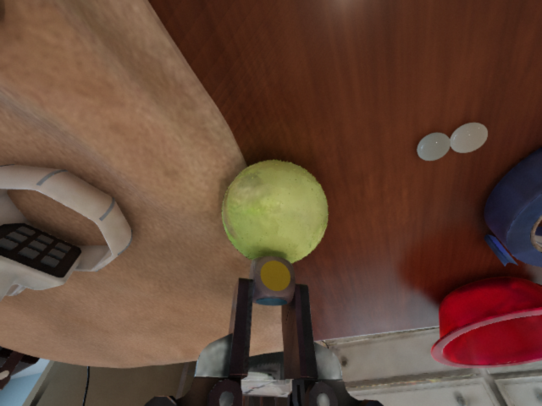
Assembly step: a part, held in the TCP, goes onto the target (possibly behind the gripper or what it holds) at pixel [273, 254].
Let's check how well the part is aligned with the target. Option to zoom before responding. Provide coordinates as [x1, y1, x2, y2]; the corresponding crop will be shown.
[220, 200, 320, 300]
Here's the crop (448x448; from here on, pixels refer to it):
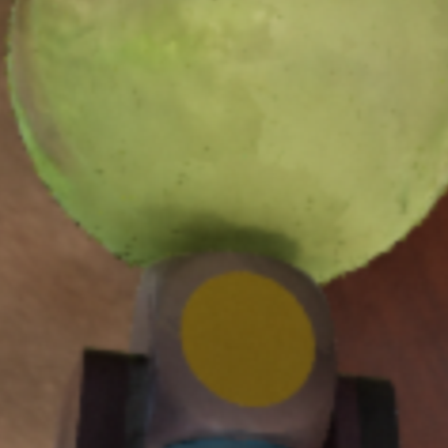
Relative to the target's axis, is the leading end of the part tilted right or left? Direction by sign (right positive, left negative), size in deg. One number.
0
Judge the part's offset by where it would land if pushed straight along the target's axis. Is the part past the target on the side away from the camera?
Yes
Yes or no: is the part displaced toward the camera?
No
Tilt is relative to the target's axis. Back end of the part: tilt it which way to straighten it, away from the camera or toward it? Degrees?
Toward the camera, 15°
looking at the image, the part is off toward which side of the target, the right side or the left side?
the left side
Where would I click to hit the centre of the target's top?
(241, 243)
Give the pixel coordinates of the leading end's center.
(225, 280)
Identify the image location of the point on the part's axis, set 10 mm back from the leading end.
(223, 366)
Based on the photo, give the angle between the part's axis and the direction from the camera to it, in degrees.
69
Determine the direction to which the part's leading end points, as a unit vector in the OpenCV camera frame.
[0.02, -0.82, 0.57]
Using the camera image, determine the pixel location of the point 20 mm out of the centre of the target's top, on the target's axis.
(239, 399)
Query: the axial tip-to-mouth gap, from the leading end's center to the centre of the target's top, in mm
3.2
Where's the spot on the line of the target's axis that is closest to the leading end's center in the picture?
(240, 266)
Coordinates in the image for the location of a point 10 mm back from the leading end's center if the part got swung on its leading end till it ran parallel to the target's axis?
(223, 355)
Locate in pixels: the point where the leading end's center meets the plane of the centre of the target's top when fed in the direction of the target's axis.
(225, 257)
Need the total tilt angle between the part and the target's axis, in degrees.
15
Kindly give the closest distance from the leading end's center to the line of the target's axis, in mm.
3.2
